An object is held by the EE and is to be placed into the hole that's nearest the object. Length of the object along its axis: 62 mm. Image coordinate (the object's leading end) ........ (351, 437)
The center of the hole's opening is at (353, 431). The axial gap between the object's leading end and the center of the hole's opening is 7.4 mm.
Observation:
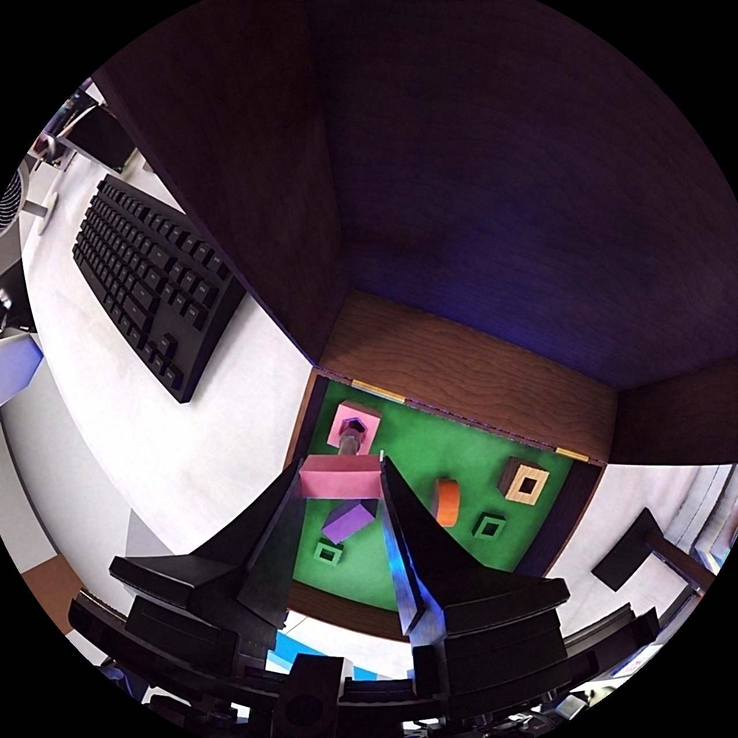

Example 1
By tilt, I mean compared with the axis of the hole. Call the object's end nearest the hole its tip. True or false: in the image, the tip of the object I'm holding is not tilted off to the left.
False

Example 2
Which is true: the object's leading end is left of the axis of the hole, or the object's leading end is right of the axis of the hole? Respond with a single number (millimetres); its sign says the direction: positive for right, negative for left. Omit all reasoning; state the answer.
0

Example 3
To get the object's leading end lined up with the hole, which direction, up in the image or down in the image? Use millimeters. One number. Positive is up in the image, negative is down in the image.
2

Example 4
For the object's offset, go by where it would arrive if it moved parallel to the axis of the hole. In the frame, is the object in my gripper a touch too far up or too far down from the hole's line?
down

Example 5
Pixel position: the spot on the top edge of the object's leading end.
(351, 428)

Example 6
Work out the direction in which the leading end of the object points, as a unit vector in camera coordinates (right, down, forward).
[0.00, -0.05, 1.00]

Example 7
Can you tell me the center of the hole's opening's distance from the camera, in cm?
16.8 cm

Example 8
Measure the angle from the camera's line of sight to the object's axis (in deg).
17°

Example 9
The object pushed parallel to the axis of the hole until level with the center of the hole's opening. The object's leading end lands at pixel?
(353, 434)

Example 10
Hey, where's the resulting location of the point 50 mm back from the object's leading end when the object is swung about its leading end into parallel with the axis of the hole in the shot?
(330, 468)
